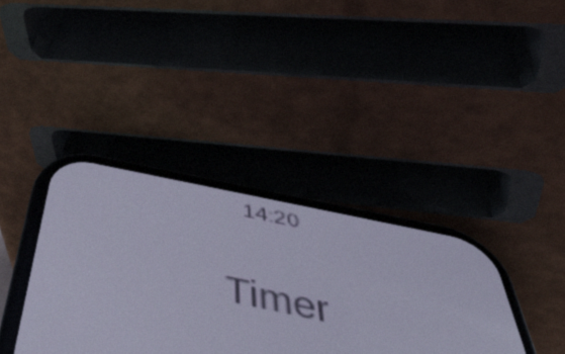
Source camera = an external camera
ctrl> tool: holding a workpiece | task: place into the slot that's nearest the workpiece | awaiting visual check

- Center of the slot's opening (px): (261, 170)
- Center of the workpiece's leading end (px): (260, 204)
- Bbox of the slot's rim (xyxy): [49, 128, 514, 218]

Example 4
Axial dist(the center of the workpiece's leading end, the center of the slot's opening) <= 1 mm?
No
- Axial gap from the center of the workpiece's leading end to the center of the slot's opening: 7.8 mm
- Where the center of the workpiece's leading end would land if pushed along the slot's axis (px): (264, 168)
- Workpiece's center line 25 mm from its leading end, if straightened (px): (242, 341)

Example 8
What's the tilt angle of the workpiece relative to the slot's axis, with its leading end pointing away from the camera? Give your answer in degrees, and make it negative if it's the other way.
1.5

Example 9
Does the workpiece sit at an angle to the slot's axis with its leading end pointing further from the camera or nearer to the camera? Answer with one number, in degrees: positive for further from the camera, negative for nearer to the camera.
1.5

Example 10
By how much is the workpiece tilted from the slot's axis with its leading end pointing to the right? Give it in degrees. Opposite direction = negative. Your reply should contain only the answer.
-8.0

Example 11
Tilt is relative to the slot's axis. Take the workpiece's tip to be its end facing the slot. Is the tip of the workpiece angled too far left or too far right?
Too far left

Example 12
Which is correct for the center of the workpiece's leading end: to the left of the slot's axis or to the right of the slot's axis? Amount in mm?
Right, 0.5 mm

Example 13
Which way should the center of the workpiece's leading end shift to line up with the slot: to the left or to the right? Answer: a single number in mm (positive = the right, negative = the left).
-0.5

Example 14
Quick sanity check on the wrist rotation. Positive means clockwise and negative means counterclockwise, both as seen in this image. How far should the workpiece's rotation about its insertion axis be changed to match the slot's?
-16.6°

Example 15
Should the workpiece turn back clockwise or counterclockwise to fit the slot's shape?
counterclockwise
